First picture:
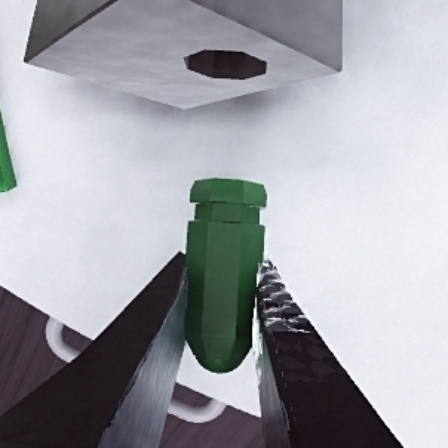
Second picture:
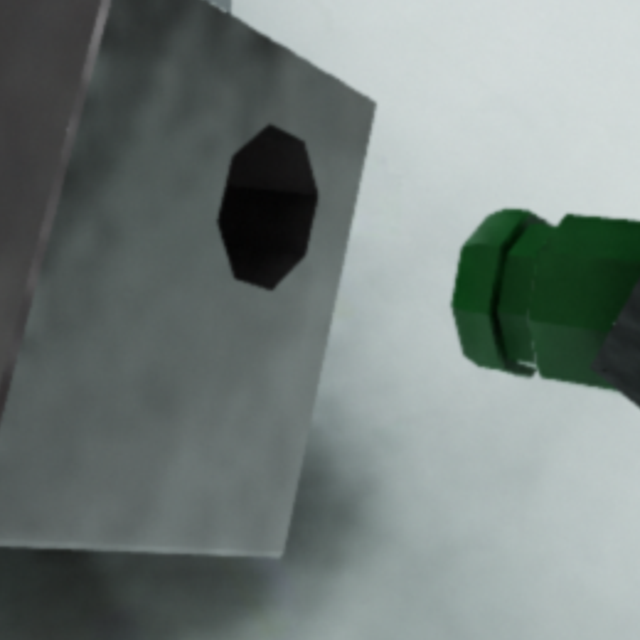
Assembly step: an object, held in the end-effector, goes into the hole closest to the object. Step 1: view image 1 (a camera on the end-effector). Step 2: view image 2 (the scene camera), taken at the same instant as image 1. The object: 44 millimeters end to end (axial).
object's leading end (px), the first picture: (230, 183)
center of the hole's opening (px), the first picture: (225, 65)
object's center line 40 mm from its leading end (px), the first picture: (219, 357)
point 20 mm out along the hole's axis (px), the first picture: (218, 154)
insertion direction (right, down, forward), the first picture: [0.05, -0.97, 0.22]
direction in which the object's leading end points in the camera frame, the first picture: [0.05, -0.97, 0.24]
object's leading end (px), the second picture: (486, 289)
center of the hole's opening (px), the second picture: (270, 207)
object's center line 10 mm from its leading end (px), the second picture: (571, 301)
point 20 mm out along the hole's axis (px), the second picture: (420, 225)
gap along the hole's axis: 25.0 mm
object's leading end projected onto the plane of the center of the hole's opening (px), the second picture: (299, 262)
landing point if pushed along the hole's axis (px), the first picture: (237, 79)

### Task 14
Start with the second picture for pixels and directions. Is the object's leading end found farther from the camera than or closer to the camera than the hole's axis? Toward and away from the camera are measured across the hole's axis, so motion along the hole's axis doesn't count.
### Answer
farther

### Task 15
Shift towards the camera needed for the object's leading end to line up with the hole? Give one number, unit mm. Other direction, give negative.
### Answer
7.4

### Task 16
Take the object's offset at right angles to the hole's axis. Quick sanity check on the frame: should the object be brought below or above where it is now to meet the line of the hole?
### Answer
Above

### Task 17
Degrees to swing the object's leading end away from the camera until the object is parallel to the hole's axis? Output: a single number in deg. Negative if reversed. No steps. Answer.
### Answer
-1

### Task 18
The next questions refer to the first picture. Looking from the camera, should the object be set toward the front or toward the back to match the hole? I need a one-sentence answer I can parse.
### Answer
It should be set toward the front.

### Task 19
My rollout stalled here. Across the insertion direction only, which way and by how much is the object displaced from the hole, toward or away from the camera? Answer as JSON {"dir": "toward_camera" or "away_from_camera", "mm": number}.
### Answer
{"dir": "away_from_camera", "mm": 8.9}
